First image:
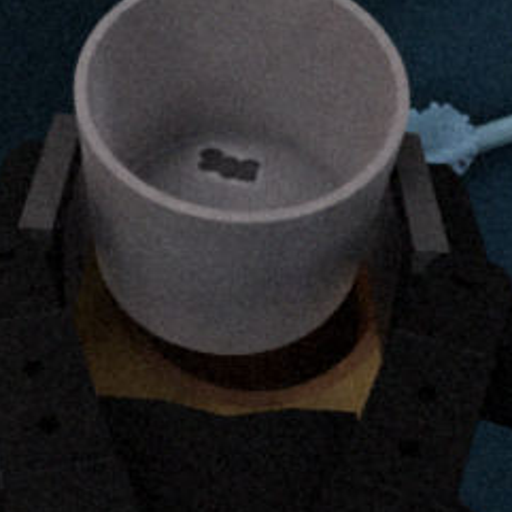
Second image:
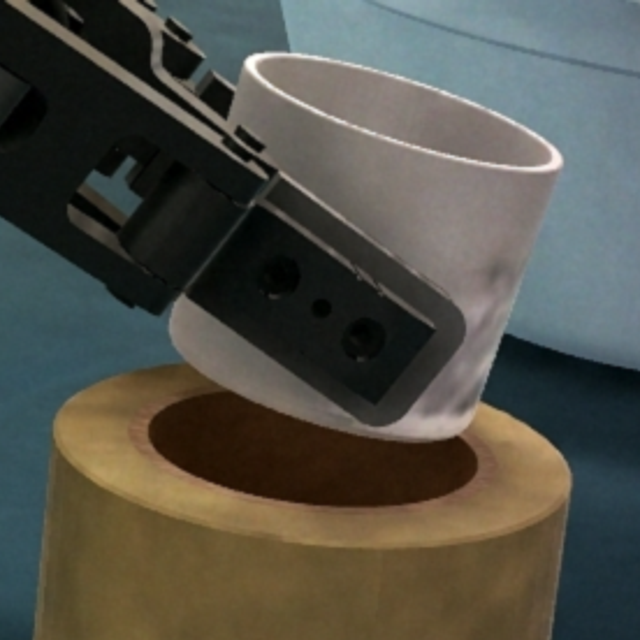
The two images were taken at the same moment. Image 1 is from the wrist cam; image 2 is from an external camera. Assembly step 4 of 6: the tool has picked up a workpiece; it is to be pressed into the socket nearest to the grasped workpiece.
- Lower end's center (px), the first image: [226, 241]
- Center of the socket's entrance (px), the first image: [251, 261]
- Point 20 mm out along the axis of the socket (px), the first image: [261, 223]
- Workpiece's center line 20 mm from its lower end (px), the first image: [232, 178]
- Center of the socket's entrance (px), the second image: [313, 445]
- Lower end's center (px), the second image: [316, 384]
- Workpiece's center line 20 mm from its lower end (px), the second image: [355, 262]
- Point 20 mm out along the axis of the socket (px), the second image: [327, 321]
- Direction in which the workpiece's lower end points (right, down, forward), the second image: [-0.29, 0.92, 0.25]
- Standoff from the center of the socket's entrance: 8.1 mm
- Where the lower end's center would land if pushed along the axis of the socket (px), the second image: [310, 433]
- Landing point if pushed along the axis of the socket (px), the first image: [224, 256]
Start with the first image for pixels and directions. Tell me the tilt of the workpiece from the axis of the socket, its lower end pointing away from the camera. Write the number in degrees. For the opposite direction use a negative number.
-11.3
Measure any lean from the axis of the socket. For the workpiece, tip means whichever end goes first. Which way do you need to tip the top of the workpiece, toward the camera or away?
toward
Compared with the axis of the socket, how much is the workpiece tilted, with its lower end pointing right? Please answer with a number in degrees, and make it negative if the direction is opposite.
+2.6
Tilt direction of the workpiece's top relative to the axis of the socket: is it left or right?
Left
